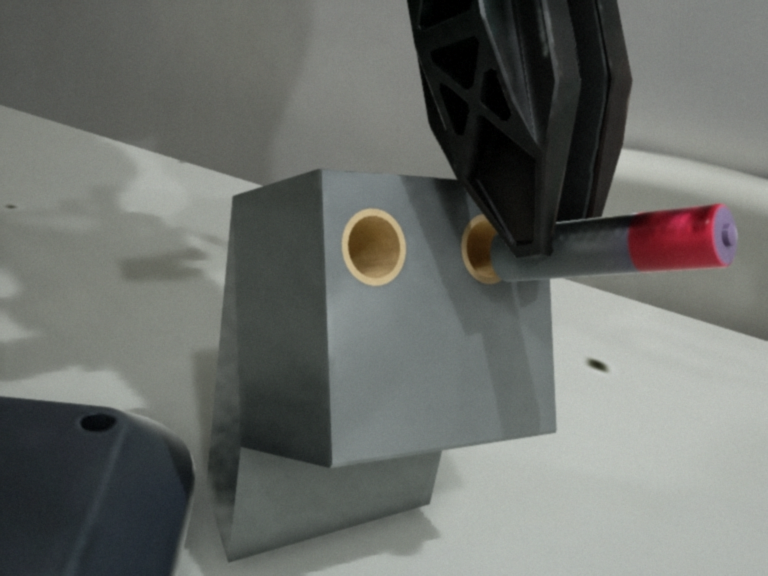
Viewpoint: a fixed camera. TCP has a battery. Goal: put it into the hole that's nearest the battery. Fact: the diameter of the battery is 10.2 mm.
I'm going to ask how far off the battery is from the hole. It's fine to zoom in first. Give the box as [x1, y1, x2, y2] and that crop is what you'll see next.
[430, 110, 740, 420]
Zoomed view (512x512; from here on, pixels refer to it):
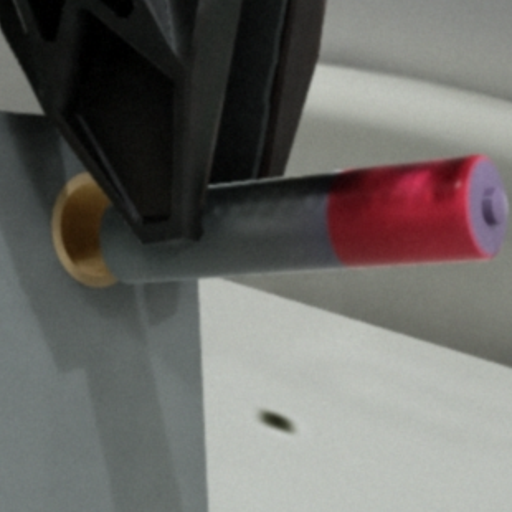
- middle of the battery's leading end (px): (120, 240)
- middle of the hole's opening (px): (96, 229)
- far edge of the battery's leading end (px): (145, 236)
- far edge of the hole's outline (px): (131, 225)
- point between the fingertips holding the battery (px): (203, 241)
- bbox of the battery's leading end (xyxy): [94, 196, 146, 283]
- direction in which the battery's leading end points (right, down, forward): [-0.73, 0.05, 0.69]
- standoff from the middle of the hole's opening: 4.3 mm
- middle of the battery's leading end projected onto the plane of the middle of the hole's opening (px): (96, 242)
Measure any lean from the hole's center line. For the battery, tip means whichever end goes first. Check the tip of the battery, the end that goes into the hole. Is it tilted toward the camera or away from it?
Toward the camera
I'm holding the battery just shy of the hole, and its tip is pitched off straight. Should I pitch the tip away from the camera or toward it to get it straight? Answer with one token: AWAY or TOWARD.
AWAY
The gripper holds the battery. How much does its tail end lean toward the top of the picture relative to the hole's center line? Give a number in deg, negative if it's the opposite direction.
-1.2
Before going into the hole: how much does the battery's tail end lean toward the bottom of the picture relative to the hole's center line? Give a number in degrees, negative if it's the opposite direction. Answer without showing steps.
1.2
